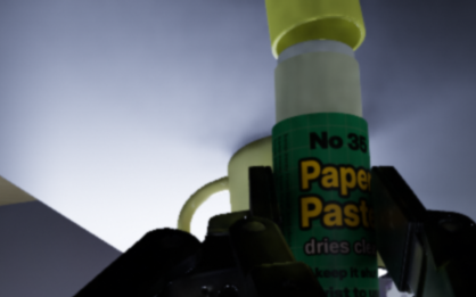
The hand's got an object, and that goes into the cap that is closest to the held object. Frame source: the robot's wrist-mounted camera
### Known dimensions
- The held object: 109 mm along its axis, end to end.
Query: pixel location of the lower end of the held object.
(315, 56)
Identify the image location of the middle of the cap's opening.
(318, 43)
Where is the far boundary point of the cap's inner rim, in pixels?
(321, 63)
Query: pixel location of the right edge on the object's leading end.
(354, 51)
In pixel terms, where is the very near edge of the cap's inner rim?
(314, 20)
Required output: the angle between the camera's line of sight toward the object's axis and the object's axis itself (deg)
65 degrees
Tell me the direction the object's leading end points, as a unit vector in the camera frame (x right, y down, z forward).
[-0.01, -0.98, 0.22]
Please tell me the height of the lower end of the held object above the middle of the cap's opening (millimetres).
4 mm
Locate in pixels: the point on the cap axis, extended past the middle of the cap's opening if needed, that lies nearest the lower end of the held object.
(320, 54)
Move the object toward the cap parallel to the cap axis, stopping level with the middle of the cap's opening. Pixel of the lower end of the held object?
(313, 44)
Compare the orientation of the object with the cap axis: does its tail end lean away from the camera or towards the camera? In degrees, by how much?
Away, 3 degrees
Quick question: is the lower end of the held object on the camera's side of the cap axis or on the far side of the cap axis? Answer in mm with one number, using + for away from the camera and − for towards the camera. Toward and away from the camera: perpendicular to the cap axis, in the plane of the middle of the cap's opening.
0
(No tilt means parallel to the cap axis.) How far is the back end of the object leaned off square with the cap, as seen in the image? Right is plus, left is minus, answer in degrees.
-6°
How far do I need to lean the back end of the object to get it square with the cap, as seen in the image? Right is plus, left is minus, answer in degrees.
6°
